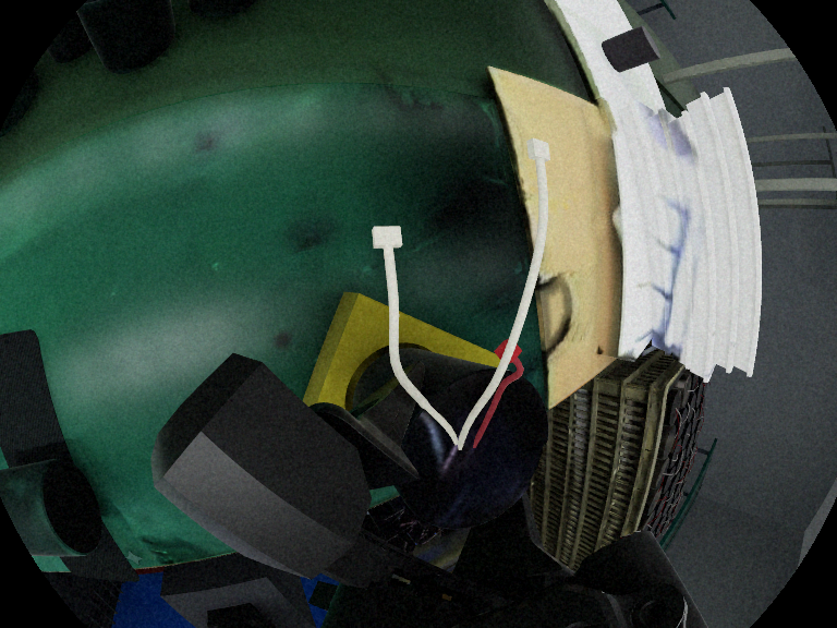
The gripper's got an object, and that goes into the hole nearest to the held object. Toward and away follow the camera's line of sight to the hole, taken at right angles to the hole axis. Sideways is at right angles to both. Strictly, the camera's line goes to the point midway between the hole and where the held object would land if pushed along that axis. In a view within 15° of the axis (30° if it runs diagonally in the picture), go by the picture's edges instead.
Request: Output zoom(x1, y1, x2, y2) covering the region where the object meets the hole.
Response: zoom(320, 268, 680, 628)
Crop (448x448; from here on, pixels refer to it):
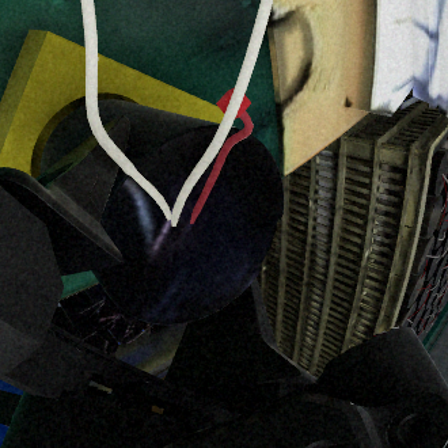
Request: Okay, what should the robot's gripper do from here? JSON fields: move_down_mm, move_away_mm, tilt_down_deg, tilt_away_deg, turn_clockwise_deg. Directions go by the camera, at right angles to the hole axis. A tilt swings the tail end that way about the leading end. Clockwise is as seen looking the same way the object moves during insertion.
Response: {"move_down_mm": 0.6, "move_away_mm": -0.1, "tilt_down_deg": 0, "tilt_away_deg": 9, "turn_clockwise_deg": 0}
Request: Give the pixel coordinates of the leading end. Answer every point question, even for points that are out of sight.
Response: [106, 166]
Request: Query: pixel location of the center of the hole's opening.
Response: [100, 163]
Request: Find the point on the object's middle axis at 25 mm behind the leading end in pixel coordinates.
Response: [123, 178]
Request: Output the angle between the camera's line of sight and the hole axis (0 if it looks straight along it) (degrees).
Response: 32 degrees
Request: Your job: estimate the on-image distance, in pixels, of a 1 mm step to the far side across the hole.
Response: 1.5
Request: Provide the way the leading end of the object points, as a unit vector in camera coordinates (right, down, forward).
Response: [-0.37, 0.02, 0.93]
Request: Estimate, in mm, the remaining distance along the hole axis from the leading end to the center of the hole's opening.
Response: 7.8 mm
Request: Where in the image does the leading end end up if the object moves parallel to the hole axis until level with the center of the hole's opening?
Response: [100, 162]
